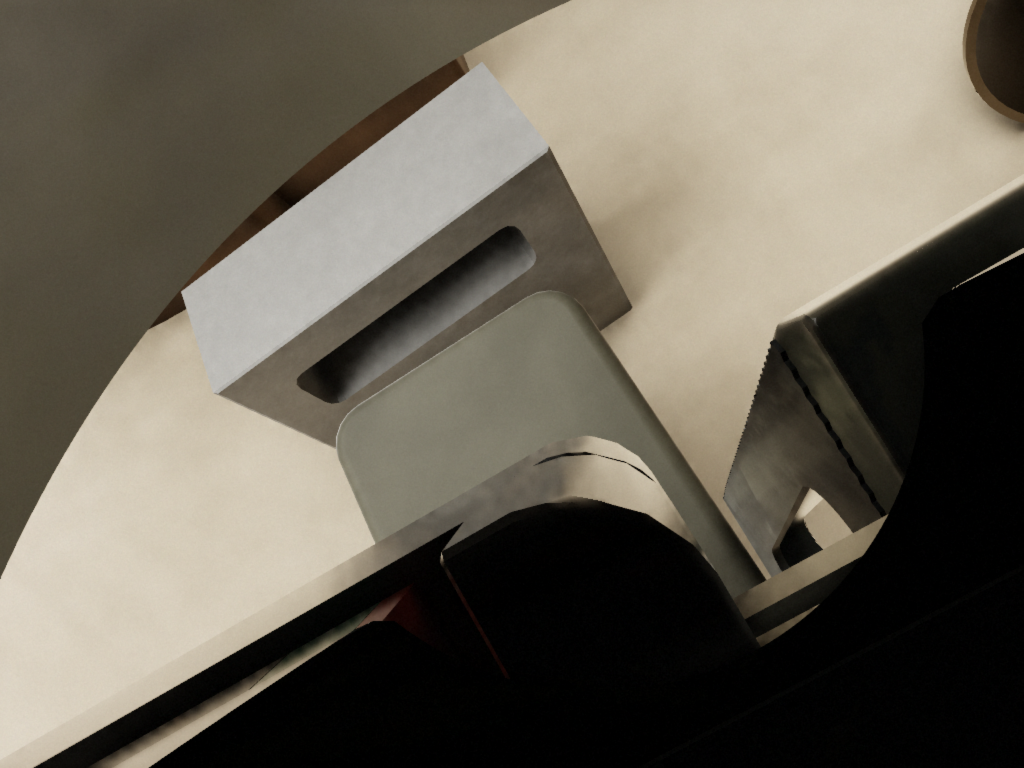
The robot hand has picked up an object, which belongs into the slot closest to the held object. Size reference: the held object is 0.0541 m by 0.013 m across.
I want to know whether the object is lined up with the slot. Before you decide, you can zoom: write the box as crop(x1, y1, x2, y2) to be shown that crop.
crop(220, 110, 630, 520)
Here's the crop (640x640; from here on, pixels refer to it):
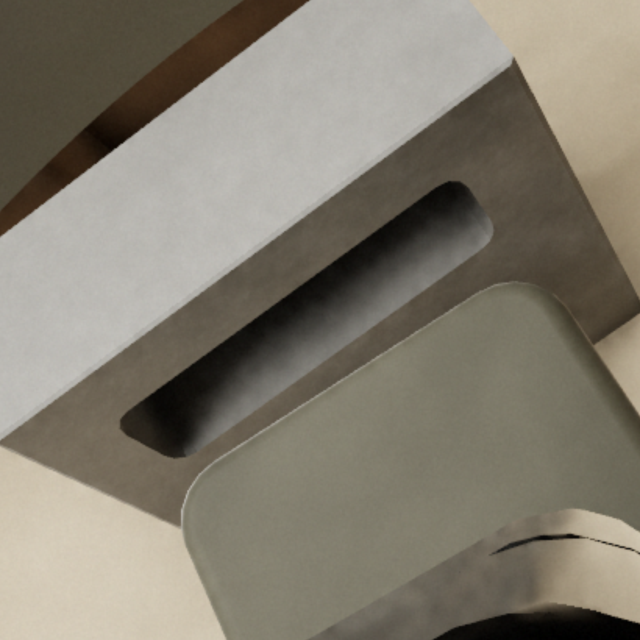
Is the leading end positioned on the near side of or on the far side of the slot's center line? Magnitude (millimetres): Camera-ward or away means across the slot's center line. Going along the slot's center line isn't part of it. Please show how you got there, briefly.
Leading end at (357, 389), slot at (309, 328)
Gap along the axis ≈ 17.4 mm
Pushed straight in, it lands at (305, 293)
Its miss has a component of 32.8 px to the near side
Scale that way ≈ 4.63 px/mm
Offset = 32.8 / 4.63 = 7.1 mm
Final answer: 7.1 mm to the near side
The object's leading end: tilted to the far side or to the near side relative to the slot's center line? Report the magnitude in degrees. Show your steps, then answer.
If it were straight, the object would be seen about 56° from end-on
It's seen about 62° from end-on
Its tail end leans 62 - 56 = 6° to the far side, so its leading end points to the near side
Final answer: 6° to the near side
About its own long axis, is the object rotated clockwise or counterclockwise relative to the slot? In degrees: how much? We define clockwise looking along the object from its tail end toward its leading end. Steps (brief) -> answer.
Across its leading end, its midline runs from (201, 489) to (518, 286)
Matched to the slot, that would run from (207, 492) to (515, 281)
So it's rolled about 4° clockwise
Final answer: 4° clockwise
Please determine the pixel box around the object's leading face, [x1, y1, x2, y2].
[187, 273, 521, 495]
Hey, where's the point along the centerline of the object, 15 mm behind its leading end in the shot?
(410, 486)
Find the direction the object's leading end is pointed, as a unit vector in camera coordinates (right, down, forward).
[-0.46, -0.79, 0.41]
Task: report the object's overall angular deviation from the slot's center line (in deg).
5
